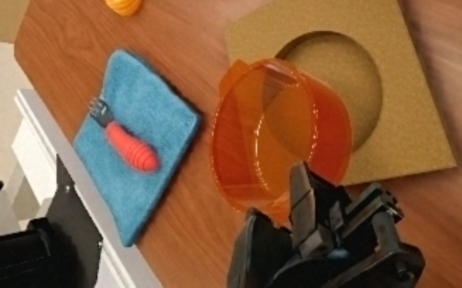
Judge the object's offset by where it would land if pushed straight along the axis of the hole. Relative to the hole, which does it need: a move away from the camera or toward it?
toward
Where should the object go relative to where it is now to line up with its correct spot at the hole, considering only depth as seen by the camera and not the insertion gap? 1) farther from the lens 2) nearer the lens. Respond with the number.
2
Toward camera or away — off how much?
5 mm away from the camera.
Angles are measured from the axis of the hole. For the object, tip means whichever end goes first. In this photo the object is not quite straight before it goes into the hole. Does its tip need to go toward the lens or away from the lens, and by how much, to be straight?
Away from the lens, 13°
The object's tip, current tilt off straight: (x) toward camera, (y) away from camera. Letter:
x
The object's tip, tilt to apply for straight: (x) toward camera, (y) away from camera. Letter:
y
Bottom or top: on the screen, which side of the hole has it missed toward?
bottom
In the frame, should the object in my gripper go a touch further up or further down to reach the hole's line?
up
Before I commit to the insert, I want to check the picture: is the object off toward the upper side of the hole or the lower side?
It's off toward the lower side in the picture.
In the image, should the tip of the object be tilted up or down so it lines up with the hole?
up
